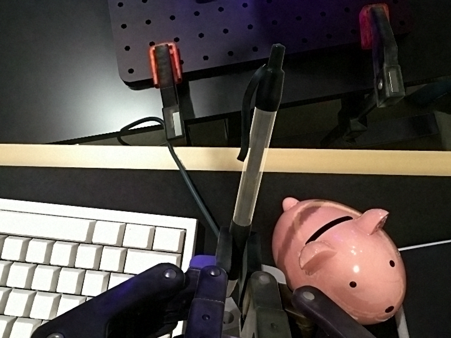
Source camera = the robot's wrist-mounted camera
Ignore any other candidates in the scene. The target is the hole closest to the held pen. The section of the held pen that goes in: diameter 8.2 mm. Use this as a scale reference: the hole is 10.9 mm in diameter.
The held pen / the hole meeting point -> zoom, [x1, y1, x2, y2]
[170, 228, 280, 338]
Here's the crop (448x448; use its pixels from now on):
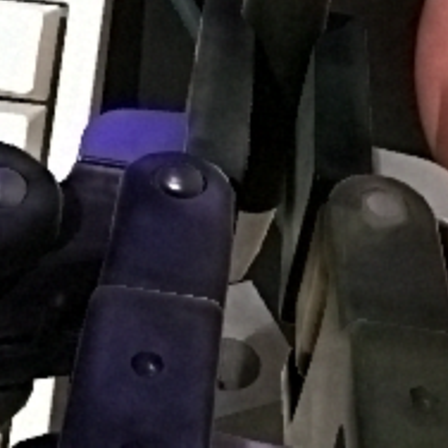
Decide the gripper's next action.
Swing the held pen's back end 4° left and 6° away from the camera, pivoting on its leading end. Move the held pen 1.0 mm right and 8.4 mm away from the camera. Then slide it straight in.
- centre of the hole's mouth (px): (226, 363)
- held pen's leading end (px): (231, 272)
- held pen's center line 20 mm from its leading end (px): (252, 170)
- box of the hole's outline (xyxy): [192, 337, 261, 390]
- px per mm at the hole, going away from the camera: 4.8
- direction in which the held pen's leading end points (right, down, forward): [-0.15, 0.88, 0.46]
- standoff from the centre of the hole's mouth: 25.5 mm
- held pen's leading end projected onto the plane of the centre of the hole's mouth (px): (215, 404)
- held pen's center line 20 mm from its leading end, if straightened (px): (244, 159)
